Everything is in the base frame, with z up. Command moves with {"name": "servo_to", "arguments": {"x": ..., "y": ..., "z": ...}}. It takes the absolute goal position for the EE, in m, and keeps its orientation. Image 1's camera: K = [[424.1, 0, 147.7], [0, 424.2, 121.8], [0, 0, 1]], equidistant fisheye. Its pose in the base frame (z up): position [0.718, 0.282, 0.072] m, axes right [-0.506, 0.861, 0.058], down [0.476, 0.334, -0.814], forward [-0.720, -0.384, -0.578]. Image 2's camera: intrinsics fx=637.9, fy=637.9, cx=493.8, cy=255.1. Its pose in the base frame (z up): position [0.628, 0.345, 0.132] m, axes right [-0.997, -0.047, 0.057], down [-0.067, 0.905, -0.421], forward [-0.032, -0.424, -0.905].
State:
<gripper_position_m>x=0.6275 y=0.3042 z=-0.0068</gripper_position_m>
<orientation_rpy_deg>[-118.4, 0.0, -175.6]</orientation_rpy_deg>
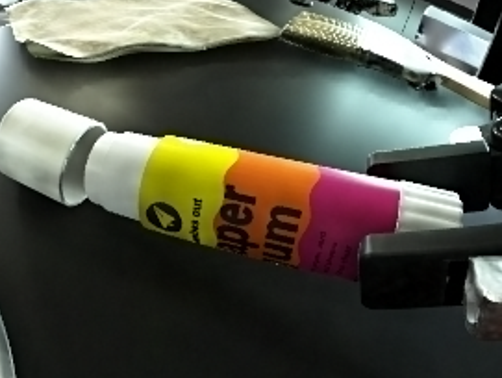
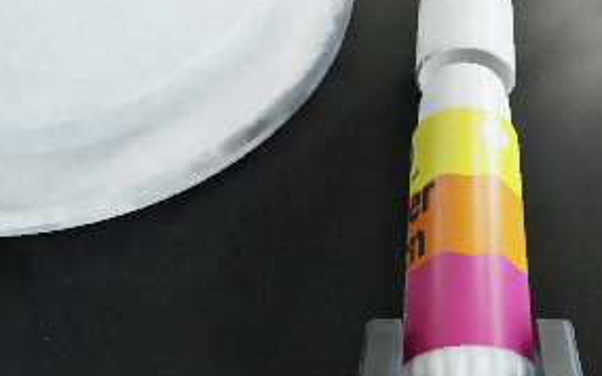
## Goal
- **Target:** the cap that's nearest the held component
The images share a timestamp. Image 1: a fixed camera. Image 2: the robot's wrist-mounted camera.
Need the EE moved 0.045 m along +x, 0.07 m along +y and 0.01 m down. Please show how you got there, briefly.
Now at x=0.6275 y=0.3042 z=-0.0068
Move by x=0.0450 y=0.0700 z=-0.0100
x: 0.6275 + 0.0450 = 0.6725
y: 0.3042 + 0.0700 = 0.3742
z: -0.0068 - 0.0100 = -0.0168
Answer: {"name": "servo_to", "arguments": {"x": 0.6725, "y": 0.3742, "z": -0.0168}}
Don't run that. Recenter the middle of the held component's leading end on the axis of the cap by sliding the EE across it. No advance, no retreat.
{"name": "servo_to", "arguments": {"x": 0.6272, "y": 0.3042, "z": -0.0092}}
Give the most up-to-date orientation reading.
[-118.4, 0.0, -175.6]
